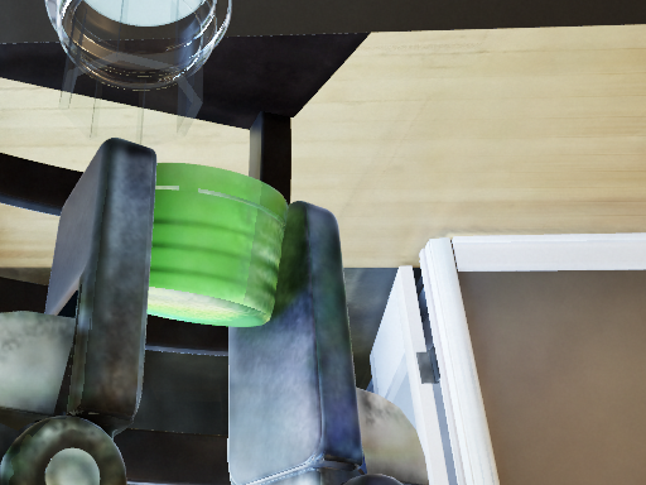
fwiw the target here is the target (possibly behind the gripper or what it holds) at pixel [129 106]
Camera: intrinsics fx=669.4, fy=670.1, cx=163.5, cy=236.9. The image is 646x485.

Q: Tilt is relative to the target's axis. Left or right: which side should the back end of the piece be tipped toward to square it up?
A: Right
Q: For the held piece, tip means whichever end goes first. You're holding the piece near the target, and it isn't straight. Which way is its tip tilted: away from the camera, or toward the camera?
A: toward
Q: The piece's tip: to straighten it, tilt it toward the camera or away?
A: Away, by 17°.
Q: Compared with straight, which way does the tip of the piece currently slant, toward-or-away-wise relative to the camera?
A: Toward the camera
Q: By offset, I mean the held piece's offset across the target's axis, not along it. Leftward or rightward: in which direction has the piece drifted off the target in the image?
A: Rightward
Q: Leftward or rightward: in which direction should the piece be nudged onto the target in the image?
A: Leftward
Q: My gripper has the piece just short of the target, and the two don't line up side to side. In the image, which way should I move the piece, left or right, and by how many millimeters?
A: Left, 11.0 mm
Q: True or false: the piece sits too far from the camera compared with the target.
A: True
